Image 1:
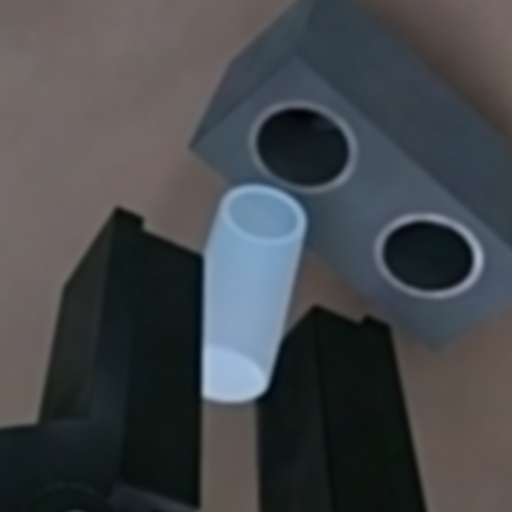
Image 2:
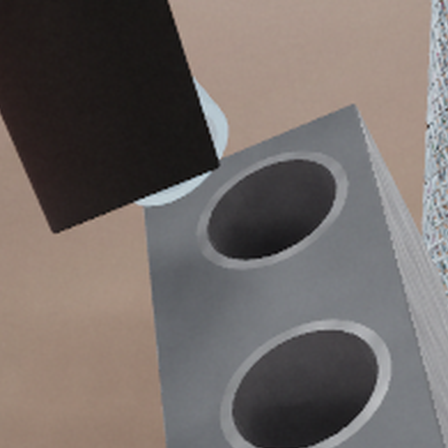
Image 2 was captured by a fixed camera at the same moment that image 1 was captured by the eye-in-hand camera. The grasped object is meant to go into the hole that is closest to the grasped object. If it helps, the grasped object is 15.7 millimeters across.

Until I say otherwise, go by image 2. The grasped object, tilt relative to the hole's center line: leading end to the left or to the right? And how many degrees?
Right, 9°
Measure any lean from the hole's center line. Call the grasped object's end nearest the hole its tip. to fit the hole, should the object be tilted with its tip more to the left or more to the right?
left
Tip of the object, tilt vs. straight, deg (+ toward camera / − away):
-5°
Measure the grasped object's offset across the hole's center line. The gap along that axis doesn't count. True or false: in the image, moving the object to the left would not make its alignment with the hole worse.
False
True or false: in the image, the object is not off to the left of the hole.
False
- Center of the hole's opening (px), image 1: (302, 148)
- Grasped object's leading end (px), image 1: (262, 215)
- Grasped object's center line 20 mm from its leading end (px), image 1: (236, 308)
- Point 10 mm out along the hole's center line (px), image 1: (291, 180)
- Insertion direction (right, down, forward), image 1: [0.20, -0.51, 0.84]
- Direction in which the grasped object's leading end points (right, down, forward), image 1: [0.19, -0.66, 0.73]
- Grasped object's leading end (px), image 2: (173, 153)
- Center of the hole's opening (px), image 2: (271, 208)
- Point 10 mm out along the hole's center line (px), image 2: (239, 150)
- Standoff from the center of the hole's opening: 13.7 mm
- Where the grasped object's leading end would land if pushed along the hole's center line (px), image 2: (219, 232)
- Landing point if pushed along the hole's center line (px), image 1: (278, 170)
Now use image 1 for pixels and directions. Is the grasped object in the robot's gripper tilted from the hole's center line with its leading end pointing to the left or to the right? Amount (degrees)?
Left, 3°
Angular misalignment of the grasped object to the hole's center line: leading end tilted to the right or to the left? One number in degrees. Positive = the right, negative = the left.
-3
